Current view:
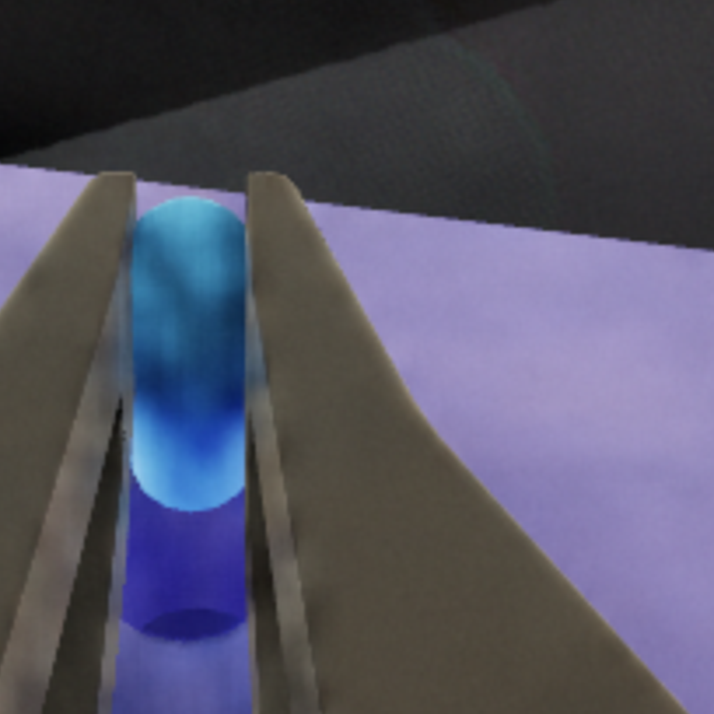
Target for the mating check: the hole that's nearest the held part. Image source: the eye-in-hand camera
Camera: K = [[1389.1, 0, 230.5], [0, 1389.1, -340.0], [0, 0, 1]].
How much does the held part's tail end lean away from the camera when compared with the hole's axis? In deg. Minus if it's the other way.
-9
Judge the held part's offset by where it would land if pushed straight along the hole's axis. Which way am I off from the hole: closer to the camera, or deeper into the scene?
Deeper into the scene.
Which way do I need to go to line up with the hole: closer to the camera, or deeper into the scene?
Closer to the camera.
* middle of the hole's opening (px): [188, 547]
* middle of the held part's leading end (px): [194, 464]
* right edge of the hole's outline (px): [288, 540]
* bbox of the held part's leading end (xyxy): [133, 410, 254, 524]
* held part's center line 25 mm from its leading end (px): [187, 232]
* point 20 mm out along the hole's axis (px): [180, 332]
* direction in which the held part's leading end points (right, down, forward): [0.01, 0.91, 0.42]
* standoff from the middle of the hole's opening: 3.8 mm
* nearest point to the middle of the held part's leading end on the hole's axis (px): [187, 508]
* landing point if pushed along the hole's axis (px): [195, 503]
